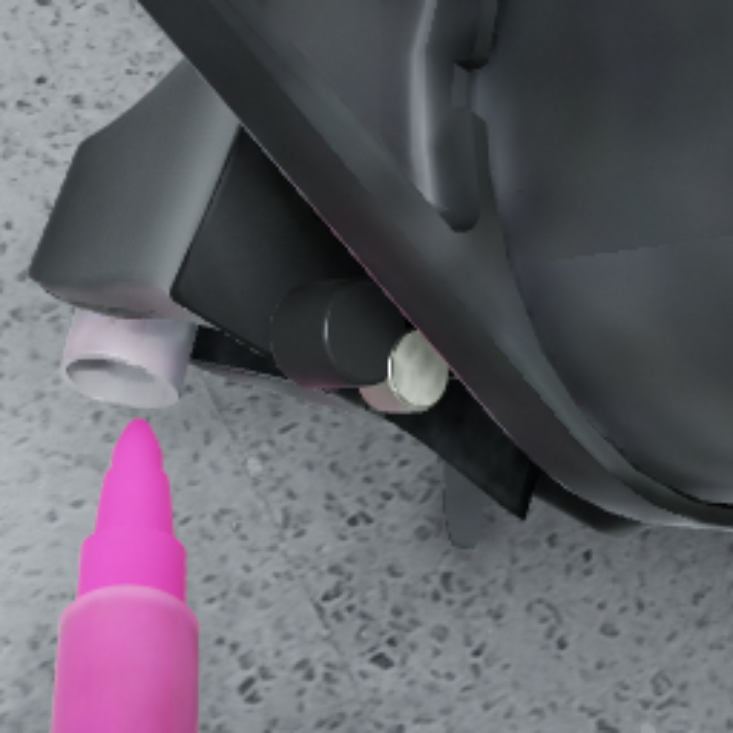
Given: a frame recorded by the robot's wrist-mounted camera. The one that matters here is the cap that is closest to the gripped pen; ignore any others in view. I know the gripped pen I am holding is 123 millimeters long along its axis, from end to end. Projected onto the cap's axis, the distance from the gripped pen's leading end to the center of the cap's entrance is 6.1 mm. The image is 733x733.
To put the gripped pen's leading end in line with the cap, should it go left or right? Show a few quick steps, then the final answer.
Leading end at (138, 420), cap at (116, 382)
Gap along the axis ≈ 6.1 mm
Pushed straight in, it lands at (150, 372)
Its miss has a component of 30.5 px right
Scale that way ≈ 8.46 px/mm
Offset = 30.5 / 8.46 = 3.6 mm
=> Left

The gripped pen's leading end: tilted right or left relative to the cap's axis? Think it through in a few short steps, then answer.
Leading end at (138, 420)
30 mm back along its center line: (128, 661)
If it were straight, that would be at (73, 673)
The difference has a component of 48.2 px right
At about 9.46 px/mm, that's 48.2 / 9.46 = 5.1 mm
Its back end leans asin(5.1 / 30) = 10° that way, so its leading end points left
=> Left

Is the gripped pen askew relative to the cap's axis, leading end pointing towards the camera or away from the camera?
Away

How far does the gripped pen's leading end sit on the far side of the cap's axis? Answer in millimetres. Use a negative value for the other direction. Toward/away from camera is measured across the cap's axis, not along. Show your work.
Leading end at (138, 420), cap at (116, 382)
Gap along the axis ≈ 6.1 mm
Pushed straight in, it lands at (150, 372)
Its miss has a component of 17.9 px towards the camera
Scale that way ≈ 3.23 px/mm
Offset = 17.9 / 3.23 = 5.5 mm
=> -5.5

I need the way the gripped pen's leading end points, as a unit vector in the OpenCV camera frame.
[0.04, -0.78, 0.62]
